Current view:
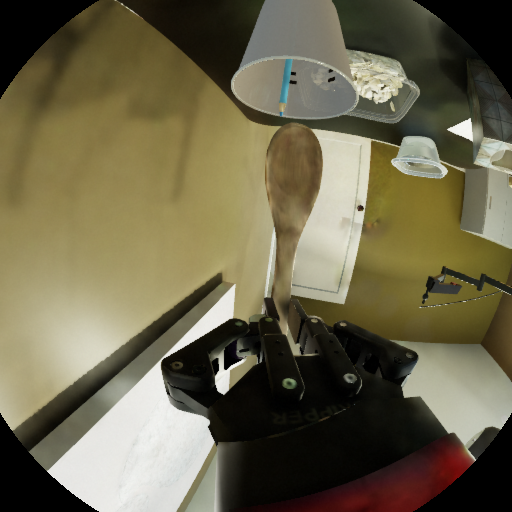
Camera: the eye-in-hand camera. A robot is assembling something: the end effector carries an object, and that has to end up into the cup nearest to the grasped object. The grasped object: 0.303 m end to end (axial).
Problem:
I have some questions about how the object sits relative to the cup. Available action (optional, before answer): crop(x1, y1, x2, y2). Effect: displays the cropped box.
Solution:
crop(140, 10, 410, 280)
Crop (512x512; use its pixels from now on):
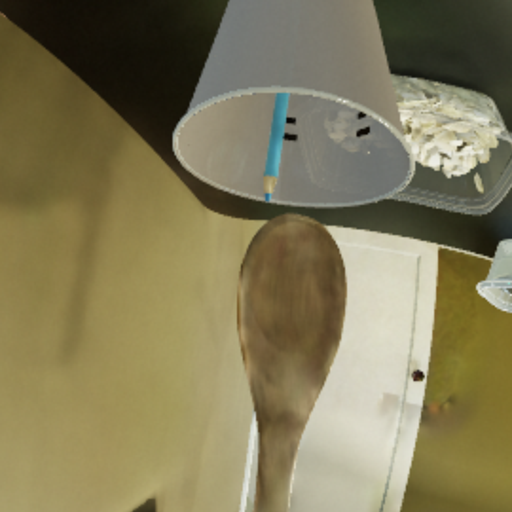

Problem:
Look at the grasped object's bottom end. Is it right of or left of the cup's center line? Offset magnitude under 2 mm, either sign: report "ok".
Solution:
right

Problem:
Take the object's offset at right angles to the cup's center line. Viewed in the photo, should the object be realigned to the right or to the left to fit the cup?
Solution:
Left

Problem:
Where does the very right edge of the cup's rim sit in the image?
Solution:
(406, 181)

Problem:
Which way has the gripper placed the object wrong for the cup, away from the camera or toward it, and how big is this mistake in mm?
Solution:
Away from the camera, 13 mm.

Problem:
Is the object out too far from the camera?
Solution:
Yes

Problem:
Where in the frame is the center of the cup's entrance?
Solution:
(293, 161)

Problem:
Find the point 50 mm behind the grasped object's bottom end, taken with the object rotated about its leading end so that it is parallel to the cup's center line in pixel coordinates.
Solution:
(288, 326)

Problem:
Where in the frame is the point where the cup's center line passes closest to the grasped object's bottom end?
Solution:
(289, 204)

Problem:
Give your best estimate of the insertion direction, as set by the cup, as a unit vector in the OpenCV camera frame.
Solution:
[0.11, -0.96, -0.27]

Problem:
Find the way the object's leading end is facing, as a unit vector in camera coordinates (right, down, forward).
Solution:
[0.09, -0.99, -0.14]

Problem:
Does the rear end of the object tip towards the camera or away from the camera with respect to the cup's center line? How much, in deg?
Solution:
towards, 7 degrees

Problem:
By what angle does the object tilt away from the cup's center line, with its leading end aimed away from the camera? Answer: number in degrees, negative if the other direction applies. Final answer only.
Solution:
7

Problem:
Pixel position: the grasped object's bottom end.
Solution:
(299, 217)

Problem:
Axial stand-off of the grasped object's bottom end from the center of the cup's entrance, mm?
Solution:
21 mm

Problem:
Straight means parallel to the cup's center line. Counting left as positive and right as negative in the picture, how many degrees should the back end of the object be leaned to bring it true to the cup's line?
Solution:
2°

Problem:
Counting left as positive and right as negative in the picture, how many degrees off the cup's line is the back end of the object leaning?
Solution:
-2°

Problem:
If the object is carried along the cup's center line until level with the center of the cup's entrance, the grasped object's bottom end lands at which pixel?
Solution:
(303, 176)

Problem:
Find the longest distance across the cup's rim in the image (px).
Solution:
234 px

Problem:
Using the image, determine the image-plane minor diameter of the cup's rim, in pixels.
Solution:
109 px

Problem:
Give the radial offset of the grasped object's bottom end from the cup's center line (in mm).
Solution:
14 mm
